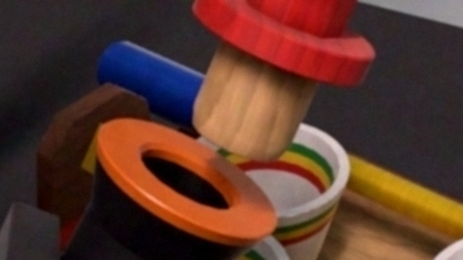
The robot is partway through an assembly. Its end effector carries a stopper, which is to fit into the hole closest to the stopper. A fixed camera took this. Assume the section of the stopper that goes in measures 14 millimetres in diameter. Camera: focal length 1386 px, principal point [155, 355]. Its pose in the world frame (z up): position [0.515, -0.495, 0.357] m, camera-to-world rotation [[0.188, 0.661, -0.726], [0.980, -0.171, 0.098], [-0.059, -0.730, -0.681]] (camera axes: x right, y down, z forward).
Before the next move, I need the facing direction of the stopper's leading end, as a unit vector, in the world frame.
[0.16, -0.45, -0.88]

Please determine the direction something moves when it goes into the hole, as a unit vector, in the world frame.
[0.07, -0.53, -0.85]

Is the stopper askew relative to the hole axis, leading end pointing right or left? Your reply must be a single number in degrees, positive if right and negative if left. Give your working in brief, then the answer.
Leading end at [235, 140]
10 mm back along its center line: [265, 72]
If it were straight, that would be at [272, 77]
The difference has a component of 8.2 px left
At about 7.66 px/mm, that's 8.2 / 7.66 = 1.1 mm
Its tail end leans asin(1.1 / 10) = 6° that way, so its leading end points right
Answer: +6

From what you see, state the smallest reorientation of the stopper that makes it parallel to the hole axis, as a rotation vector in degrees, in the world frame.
[-4, 4, -3]

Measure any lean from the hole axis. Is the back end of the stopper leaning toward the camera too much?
No

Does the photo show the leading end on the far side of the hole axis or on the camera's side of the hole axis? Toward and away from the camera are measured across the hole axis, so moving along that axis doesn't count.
Camera's side

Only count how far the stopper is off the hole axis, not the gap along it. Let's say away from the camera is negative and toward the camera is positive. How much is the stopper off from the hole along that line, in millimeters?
+2.2 mm

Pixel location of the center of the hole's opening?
[189, 175]

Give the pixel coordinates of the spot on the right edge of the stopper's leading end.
[281, 161]

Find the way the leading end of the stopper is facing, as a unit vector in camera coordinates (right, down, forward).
[-0.36, 0.82, 0.44]

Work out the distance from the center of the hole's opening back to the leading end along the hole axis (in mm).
8.3

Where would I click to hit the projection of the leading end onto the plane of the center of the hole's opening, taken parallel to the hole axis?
[206, 191]

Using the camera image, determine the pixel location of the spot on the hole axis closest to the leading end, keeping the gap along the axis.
[218, 124]
